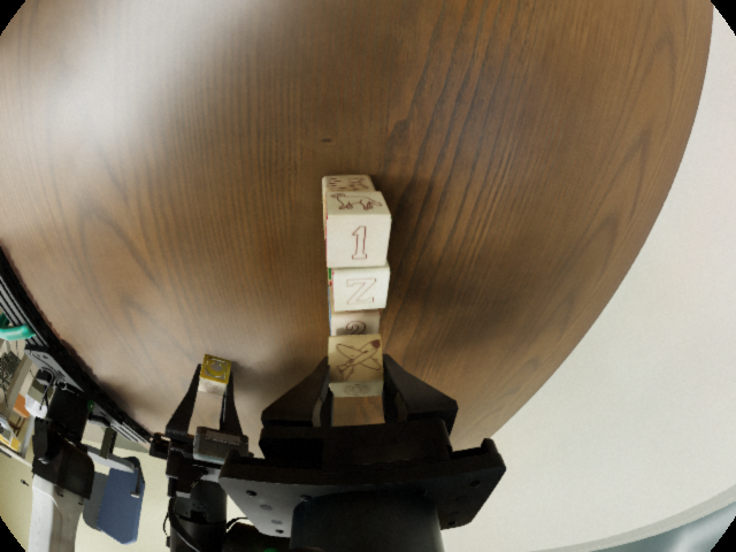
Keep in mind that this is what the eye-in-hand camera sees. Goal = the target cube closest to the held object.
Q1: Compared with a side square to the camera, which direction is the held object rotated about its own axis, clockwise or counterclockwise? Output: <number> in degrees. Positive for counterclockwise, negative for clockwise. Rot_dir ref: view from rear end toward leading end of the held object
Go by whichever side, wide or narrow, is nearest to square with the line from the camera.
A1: 2
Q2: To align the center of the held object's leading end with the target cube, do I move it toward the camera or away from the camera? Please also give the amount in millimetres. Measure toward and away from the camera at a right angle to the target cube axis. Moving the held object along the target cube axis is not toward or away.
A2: Toward, 6.1 mm
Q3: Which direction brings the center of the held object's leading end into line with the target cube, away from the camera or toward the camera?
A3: Toward
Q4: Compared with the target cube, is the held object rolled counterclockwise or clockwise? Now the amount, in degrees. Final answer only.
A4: Counterclockwise, 5°
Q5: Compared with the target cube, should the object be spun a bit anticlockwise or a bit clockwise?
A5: clockwise
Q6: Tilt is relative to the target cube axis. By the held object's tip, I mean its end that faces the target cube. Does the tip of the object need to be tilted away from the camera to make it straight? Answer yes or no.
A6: yes
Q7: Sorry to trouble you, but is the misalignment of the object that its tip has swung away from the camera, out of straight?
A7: No
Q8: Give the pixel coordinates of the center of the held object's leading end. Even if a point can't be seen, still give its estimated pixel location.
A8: (355, 344)
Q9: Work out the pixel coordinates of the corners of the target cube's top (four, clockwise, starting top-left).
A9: (330, 318), (381, 315), (376, 344), (331, 347)
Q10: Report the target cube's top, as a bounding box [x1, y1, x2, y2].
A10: [330, 315, 381, 347]
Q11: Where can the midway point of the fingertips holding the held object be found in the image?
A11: (356, 361)
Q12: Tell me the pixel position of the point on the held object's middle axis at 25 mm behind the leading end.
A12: (356, 382)
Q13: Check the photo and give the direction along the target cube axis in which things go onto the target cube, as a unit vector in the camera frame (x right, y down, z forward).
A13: [-0.15, -0.64, 0.75]
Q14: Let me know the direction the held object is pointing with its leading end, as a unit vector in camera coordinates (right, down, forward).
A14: [-0.04, -0.77, 0.64]
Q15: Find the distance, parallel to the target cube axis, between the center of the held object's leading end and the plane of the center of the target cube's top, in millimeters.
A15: 5.2 mm
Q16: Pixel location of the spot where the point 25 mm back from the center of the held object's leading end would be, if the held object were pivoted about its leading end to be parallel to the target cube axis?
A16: (360, 379)
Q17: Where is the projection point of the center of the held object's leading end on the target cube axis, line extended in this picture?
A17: (356, 338)
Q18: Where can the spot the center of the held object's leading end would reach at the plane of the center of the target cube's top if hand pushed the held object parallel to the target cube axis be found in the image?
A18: (354, 338)
